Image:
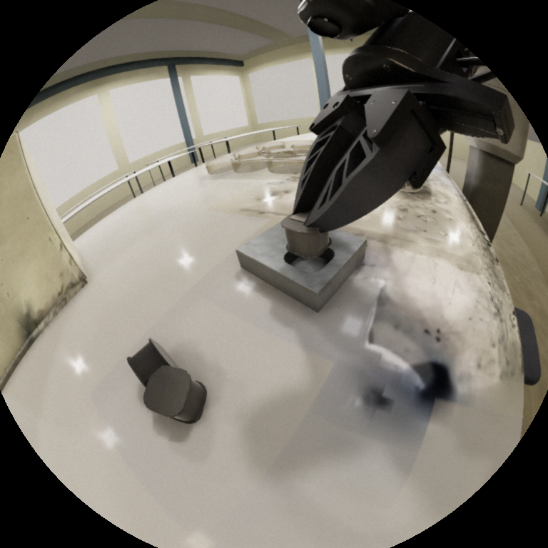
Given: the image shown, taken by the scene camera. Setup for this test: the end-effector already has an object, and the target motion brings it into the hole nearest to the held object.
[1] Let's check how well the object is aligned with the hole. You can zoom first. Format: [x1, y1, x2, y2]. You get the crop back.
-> [260, 190, 370, 300]
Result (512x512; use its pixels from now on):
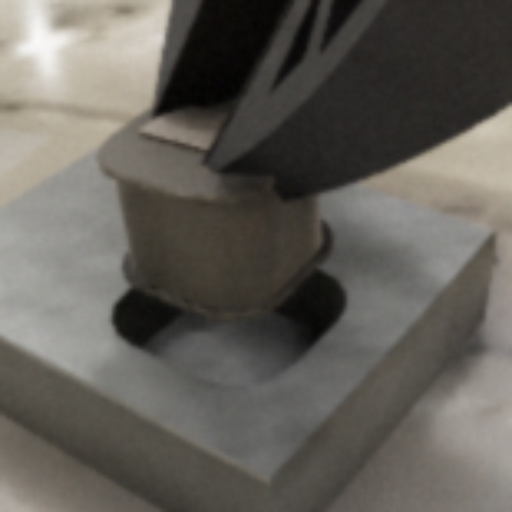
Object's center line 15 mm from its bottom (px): (215, 166)
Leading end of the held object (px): (228, 254)

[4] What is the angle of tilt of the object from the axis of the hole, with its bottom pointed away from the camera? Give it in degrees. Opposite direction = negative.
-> +2
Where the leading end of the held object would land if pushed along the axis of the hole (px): (231, 311)

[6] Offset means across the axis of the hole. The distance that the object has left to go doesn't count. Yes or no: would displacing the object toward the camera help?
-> No

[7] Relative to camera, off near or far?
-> Near
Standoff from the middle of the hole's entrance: 10.4 mm
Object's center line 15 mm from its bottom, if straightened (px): (222, 164)

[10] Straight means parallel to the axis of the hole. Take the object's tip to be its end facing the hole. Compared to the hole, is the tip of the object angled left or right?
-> Right.

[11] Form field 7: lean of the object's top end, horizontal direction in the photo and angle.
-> Left, 4°
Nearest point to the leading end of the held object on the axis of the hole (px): (226, 248)
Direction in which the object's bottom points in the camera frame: [0.22, 0.71, 0.67]
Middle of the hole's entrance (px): (229, 305)
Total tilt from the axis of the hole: 4°
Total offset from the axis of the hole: 1.6 mm
